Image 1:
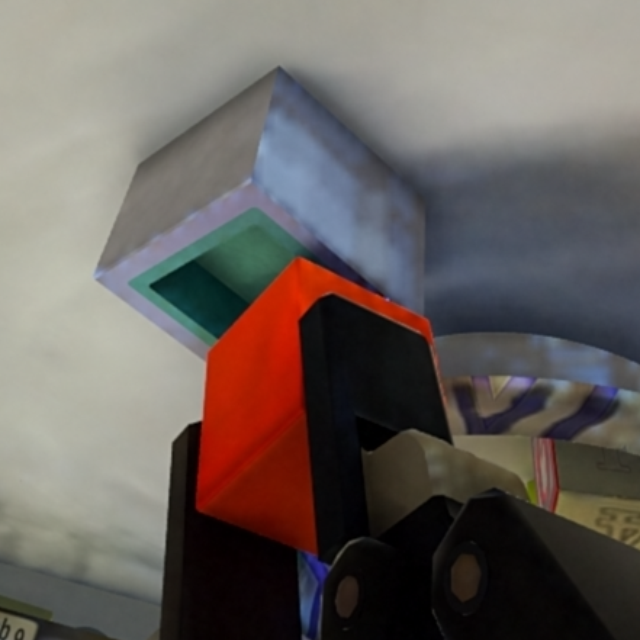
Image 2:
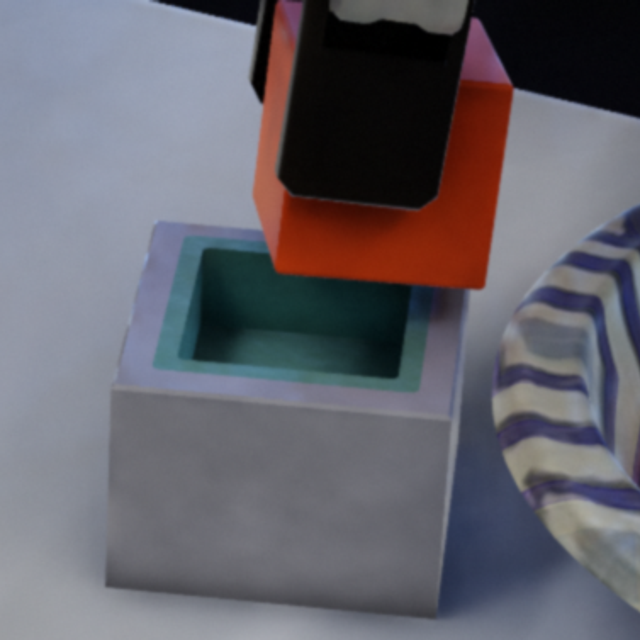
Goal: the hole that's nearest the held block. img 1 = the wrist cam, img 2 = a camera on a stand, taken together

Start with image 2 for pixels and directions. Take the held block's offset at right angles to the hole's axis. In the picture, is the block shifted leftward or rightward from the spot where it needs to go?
It's shifted rightward.
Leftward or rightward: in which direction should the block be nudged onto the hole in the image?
Leftward
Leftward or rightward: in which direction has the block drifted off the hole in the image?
Rightward
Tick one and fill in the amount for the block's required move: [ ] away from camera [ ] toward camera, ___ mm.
Toward camera, 9 mm
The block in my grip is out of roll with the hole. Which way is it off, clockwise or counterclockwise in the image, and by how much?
Counterclockwise, by 12°.
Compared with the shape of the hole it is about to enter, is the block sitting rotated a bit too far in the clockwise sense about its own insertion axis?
No
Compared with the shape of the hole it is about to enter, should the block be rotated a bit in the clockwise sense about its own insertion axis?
Yes
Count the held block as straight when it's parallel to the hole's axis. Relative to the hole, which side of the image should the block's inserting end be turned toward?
Right
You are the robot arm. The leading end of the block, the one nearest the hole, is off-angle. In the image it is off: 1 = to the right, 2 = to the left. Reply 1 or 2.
2
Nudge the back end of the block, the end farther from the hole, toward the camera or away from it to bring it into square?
Toward the camera
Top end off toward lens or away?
away
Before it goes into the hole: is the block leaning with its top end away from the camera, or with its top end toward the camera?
away
